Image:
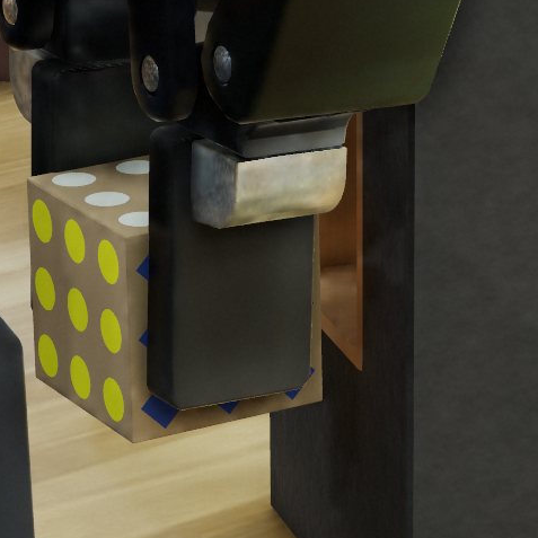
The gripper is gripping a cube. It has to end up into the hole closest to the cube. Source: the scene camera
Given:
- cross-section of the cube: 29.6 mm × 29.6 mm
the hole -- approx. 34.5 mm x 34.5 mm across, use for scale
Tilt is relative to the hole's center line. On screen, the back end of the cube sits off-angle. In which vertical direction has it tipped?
Down
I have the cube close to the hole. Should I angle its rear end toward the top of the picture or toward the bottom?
Top
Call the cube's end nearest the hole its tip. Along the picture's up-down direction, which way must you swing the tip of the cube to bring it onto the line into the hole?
Downward
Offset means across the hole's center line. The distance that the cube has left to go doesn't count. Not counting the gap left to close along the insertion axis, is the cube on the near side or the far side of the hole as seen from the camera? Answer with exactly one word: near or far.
near
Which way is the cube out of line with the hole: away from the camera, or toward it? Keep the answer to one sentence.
It is out of line toward the camera.
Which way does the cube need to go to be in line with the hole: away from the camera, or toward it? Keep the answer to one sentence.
It needs to go away from the camera.
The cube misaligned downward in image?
Yes
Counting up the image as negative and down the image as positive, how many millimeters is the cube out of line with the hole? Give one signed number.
+9.7 mm
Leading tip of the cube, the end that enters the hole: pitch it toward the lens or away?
Toward the lens
